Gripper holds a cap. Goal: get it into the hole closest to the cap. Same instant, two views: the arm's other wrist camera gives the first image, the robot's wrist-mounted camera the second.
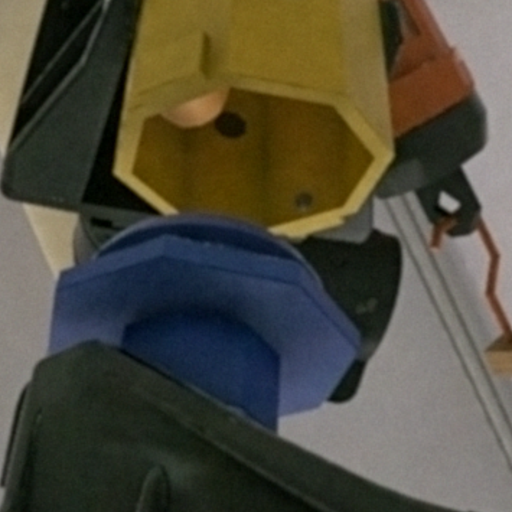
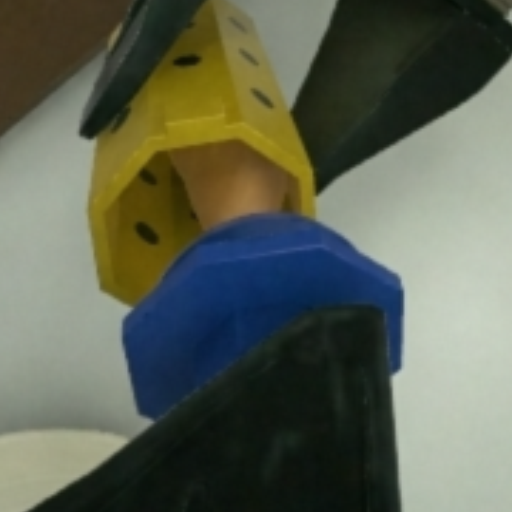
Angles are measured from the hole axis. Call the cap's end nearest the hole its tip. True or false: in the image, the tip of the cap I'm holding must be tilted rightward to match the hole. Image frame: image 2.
False
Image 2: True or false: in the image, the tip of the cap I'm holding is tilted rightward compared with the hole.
True
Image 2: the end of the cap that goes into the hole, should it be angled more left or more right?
left
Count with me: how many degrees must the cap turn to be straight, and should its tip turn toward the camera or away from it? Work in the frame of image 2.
10 degrees, away from the camera.
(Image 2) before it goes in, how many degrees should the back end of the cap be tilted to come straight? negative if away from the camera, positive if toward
+10°
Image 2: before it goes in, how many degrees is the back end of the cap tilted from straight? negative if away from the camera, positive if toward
-10°
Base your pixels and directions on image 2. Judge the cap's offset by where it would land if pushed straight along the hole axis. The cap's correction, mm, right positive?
-8.6 mm
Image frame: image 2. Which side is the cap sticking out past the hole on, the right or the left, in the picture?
right
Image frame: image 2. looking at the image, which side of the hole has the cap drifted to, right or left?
right
